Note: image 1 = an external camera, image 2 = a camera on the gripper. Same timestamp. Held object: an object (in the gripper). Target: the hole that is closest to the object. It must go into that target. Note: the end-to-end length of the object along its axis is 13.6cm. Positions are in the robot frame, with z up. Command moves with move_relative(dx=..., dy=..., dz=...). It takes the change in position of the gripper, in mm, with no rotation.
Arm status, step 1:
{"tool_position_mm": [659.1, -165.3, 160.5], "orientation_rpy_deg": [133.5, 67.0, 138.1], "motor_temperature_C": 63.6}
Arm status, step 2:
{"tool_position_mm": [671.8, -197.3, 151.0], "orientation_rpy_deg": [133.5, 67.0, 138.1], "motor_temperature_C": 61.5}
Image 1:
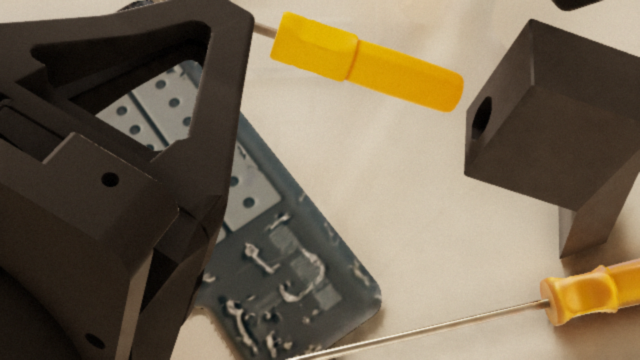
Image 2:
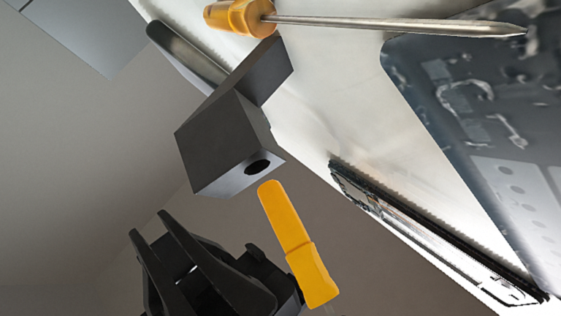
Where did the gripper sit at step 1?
[659.1, -165.3, 160.5]

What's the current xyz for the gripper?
[671.8, -197.3, 151.0]

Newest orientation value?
[133.5, 67.0, 138.1]
